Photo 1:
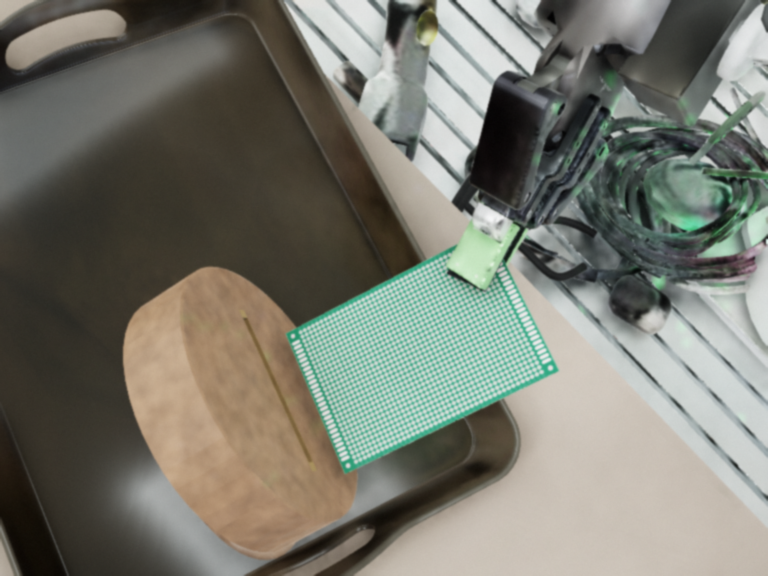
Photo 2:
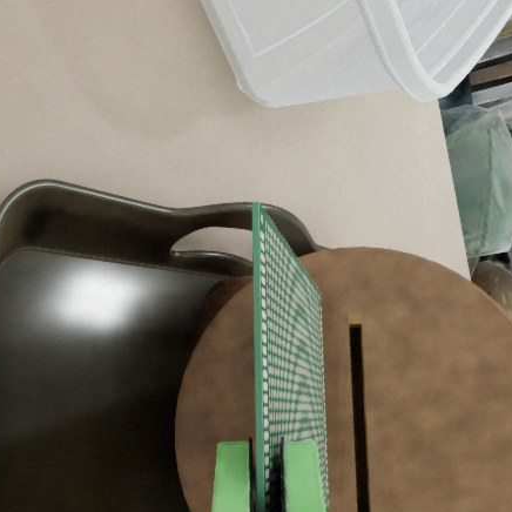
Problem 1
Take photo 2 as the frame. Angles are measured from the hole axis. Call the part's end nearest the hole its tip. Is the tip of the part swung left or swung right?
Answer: It's swung right.
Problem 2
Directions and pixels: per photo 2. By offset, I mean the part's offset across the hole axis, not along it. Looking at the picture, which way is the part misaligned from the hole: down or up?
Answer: Up
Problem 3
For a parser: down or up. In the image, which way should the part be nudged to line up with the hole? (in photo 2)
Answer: down
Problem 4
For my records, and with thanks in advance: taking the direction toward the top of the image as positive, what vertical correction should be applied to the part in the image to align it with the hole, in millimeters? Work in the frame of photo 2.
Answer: -13.3 mm
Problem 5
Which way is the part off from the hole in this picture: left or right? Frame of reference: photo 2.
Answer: left
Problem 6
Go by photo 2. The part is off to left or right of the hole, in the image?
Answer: Left
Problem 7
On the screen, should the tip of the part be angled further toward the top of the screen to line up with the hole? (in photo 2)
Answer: Yes
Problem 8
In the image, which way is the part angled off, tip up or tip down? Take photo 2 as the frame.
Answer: Tip down
